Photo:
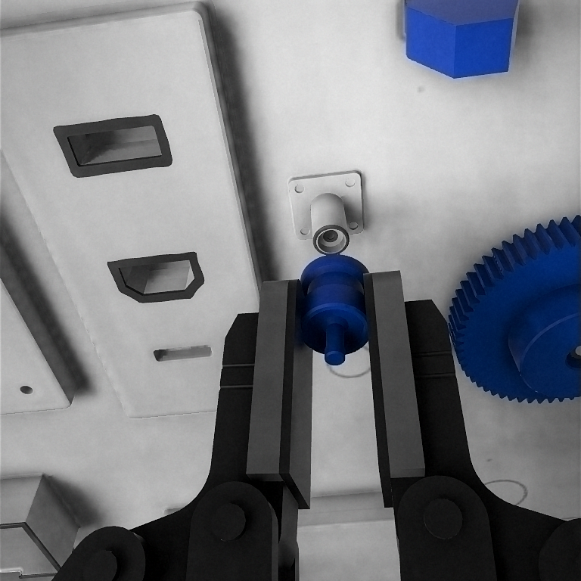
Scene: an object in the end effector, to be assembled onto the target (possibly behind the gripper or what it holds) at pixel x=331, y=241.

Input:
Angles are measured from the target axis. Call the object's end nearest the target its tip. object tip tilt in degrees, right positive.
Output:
5

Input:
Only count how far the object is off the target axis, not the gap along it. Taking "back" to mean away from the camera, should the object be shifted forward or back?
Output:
back

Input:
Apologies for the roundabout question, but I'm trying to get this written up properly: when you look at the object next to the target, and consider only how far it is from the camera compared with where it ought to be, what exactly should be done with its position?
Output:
Move it farther from the camera

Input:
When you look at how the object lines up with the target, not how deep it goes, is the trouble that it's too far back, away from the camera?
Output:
No
